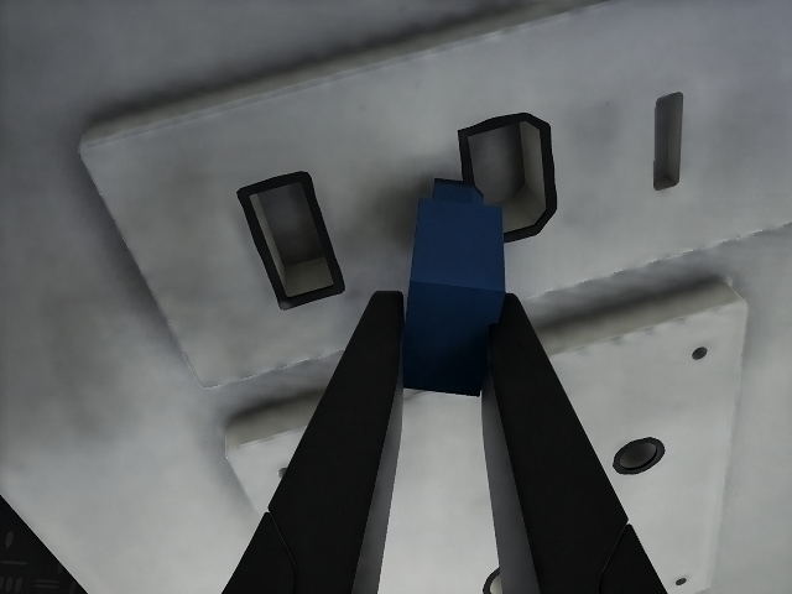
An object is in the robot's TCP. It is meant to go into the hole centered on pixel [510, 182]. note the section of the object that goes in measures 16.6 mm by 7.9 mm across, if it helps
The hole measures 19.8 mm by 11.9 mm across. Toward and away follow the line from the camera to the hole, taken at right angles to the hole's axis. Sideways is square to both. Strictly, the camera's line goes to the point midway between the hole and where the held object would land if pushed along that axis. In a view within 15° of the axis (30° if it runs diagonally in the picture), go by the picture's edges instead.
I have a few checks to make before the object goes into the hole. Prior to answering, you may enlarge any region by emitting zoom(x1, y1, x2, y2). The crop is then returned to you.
zoom(300, 0, 670, 370)
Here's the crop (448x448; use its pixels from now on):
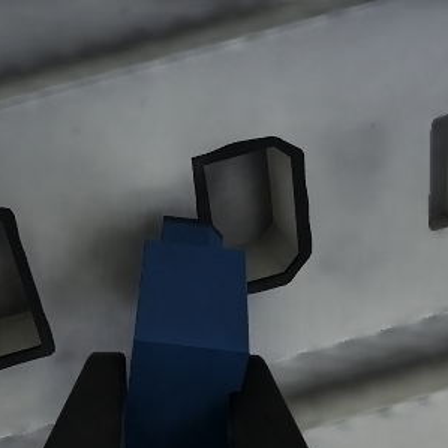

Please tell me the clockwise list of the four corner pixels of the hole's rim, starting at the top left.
(203, 165), (291, 140), (302, 270), (222, 292)

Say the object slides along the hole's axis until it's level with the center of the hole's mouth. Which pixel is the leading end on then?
(180, 259)

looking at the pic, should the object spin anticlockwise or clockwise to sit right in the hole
anticlockwise

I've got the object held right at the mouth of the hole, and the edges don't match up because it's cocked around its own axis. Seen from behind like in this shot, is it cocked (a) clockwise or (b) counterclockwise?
a

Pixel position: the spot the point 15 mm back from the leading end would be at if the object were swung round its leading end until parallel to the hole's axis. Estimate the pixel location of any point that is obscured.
(217, 330)

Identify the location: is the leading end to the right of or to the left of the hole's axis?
left

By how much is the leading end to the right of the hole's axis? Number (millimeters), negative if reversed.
-11

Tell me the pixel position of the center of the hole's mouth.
(255, 220)

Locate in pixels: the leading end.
(186, 270)

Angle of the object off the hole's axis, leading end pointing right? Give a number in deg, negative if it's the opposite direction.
18

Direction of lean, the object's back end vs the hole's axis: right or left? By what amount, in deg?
18° left

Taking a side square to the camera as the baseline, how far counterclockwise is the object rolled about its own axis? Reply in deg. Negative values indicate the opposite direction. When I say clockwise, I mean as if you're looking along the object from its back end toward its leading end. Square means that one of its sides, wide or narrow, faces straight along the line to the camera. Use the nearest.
-5

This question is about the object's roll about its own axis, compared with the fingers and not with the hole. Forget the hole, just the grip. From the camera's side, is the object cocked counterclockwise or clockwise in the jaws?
clockwise
